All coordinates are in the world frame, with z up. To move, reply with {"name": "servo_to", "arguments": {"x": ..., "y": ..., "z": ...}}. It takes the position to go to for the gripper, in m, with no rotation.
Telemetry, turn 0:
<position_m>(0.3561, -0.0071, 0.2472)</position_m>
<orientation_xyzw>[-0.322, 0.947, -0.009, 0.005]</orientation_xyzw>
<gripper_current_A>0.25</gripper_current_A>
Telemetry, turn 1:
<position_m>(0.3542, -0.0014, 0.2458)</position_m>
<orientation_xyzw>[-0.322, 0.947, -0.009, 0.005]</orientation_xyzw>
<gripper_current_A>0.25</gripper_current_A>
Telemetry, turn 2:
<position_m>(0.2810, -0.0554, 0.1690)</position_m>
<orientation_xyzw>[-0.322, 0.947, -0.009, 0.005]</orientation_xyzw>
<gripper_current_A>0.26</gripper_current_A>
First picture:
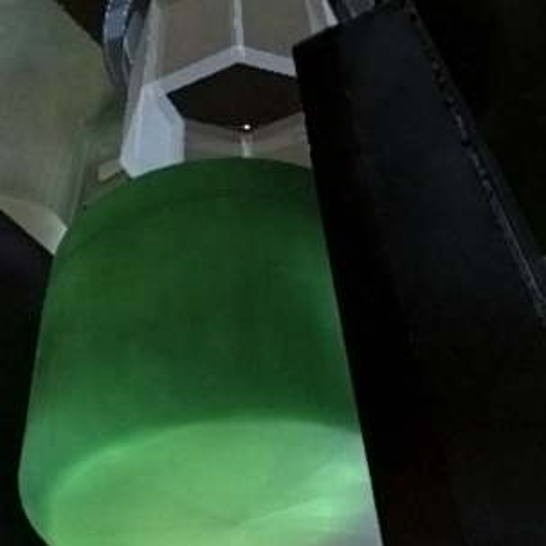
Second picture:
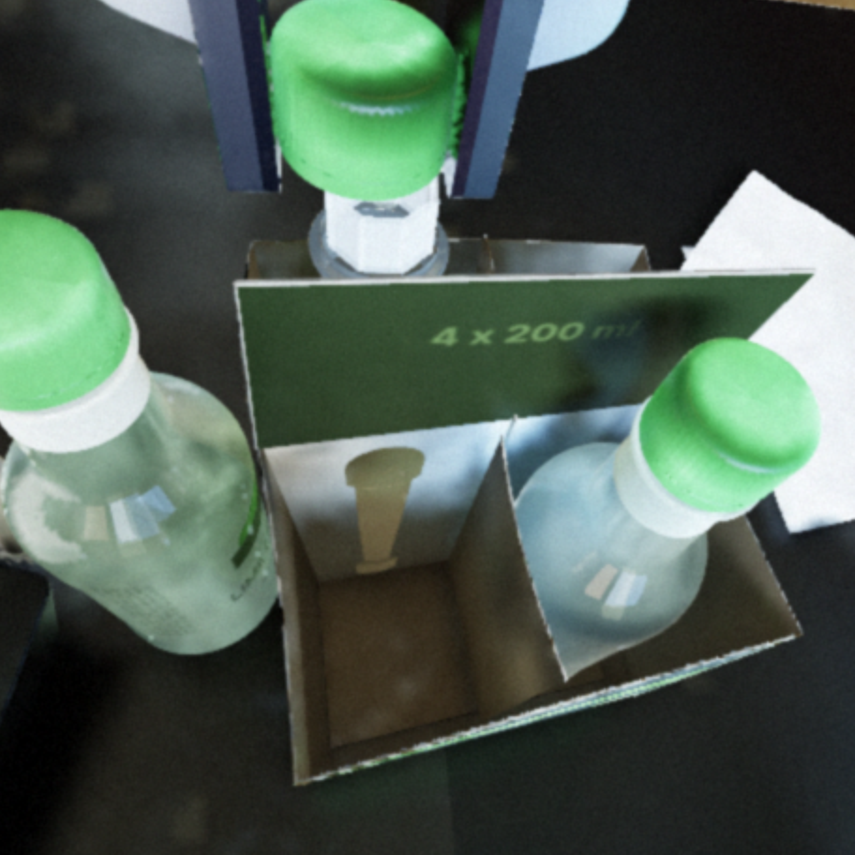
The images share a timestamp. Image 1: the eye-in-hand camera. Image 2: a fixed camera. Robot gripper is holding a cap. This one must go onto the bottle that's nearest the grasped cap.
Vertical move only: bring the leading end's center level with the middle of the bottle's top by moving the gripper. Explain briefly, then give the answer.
Now at (0.2810, -0.0554, 0.1690)
Move by (0.0000, 0.0000, -0.0106)
x: 0.2810 + 0.0000 = 0.2810
y: -0.0554 + 0.0000 = -0.0554
z: 0.1690 - 0.0106 = 0.1584
Answer: {"name": "servo_to", "arguments": {"x": 0.2810, "y": -0.0554, "z": 0.1584}}
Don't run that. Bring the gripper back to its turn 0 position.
{"name": "servo_to", "arguments": {"x": 0.3561, "y": -0.0071, "z": 0.2472}}
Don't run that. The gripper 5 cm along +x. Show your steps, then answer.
Now at (0.2810, -0.0554, 0.1690)
Move by (0.0500, 0.0000, 0.0000)
x: 0.2810 + 0.0500 = 0.3310
y: -0.0554 + 0.0000 = -0.0554
z: 0.1690 + 0.0000 = 0.1690
Answer: {"name": "servo_to", "arguments": {"x": 0.3310, "y": -0.0554, "z": 0.1690}}
